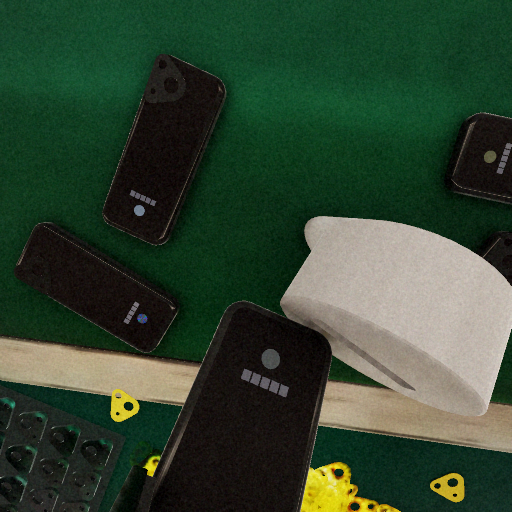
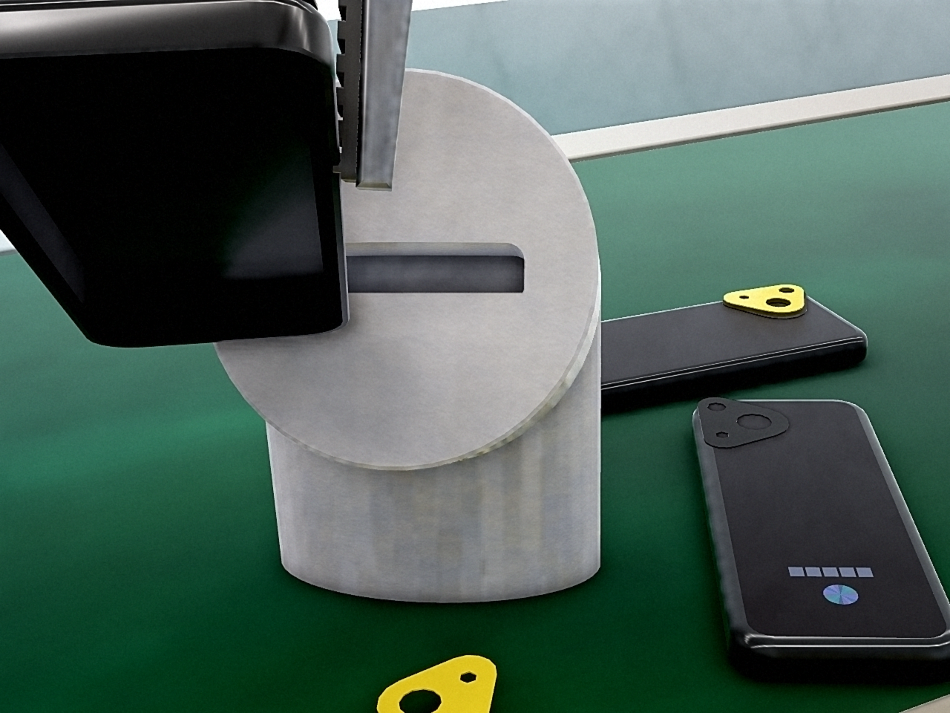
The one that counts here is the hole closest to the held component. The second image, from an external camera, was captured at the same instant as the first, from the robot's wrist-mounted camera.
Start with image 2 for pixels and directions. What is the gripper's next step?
Swing the held component's tail end 11° left and 12° down in the image, pivoting on its leading end. Twist it 6° clockwise, as seen from its tail end. Shift the held component 32.1 mm right and 10.7 mm up in the image. Then slide it straight in.
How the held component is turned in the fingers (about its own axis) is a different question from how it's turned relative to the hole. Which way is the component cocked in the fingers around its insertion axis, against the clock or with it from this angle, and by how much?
Against the clock, 6°
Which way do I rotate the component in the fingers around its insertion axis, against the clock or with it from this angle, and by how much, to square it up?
With the clock, 6°
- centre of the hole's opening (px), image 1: (362, 354)
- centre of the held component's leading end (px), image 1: (282, 317)
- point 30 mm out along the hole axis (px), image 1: (327, 428)
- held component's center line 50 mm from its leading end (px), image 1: (239, 454)
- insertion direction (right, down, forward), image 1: [0.55, -0.77, 0.32]
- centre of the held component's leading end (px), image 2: (222, 323)
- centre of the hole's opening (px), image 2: (395, 267)
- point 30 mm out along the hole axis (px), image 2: (365, 246)
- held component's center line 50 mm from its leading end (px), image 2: (187, 232)
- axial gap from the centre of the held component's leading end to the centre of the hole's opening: 4.7 mm
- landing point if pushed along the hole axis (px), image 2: (229, 325)
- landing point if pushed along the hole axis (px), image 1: (288, 308)
